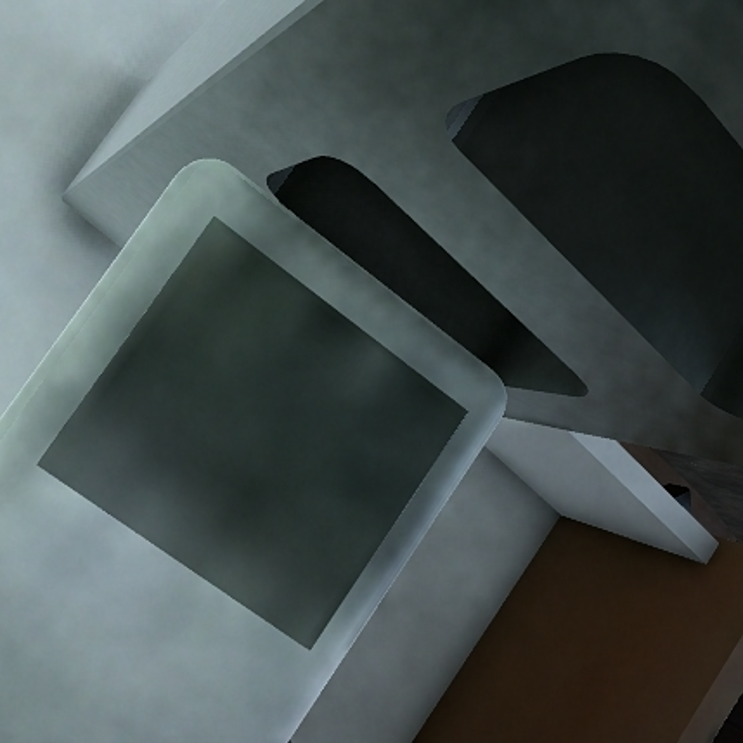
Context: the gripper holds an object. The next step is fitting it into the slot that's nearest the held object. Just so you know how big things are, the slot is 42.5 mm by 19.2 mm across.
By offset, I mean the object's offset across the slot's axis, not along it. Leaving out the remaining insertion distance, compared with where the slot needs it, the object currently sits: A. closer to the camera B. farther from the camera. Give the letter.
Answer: A

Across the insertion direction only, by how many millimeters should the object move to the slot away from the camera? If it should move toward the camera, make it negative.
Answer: +6 mm

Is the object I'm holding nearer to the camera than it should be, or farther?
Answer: It's nearer than it should be.

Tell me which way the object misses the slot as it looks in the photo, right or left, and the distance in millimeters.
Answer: Left, 8 millimeters

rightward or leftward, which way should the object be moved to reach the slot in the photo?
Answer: rightward
